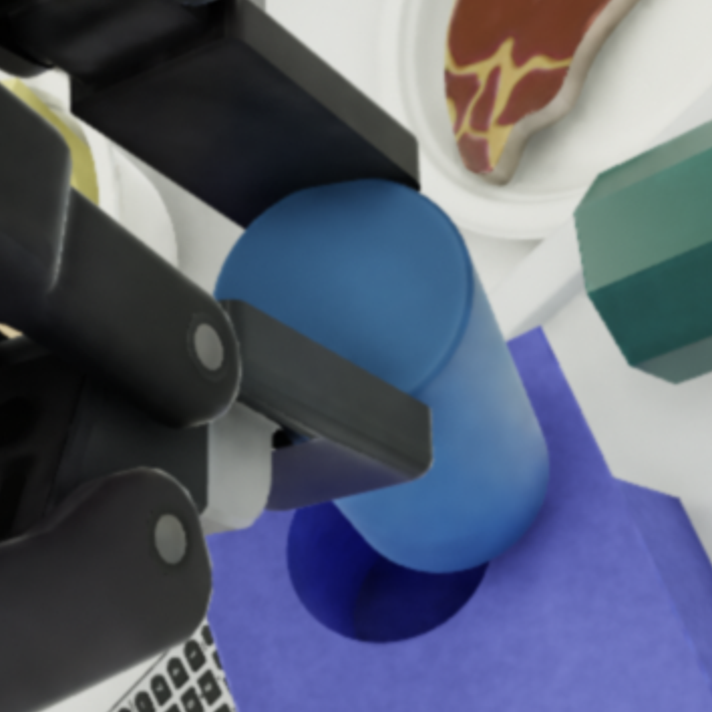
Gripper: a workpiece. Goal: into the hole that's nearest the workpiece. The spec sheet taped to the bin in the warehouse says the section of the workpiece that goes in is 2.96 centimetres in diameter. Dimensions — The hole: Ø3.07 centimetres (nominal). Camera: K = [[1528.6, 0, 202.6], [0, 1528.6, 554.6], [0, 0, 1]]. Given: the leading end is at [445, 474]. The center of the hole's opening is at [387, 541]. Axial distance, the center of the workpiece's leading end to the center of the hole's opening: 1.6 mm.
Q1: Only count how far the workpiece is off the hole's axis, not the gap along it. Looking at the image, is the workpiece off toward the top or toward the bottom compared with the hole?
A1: It's off toward the top of the image.

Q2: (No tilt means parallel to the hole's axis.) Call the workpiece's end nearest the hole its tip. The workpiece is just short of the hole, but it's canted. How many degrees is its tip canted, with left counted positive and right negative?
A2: +2°

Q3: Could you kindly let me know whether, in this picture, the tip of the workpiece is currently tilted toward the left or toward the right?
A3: The tip is tilted toward the left.

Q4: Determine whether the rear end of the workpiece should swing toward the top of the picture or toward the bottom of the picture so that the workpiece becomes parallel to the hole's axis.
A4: Up

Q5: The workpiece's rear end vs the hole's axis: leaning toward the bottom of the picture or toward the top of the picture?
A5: Down

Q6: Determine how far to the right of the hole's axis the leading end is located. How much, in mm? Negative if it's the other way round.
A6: 9.4

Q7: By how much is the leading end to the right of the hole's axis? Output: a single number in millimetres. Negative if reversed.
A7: 9.4
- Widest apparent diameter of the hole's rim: 213 px
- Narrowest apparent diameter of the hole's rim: 192 px
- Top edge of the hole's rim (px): [383, 444]
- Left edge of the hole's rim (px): [286, 554]
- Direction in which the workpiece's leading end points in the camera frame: [0.34, 0.28, 0.90]
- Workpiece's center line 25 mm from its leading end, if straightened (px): [401, 403]
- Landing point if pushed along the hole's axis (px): [448, 479]
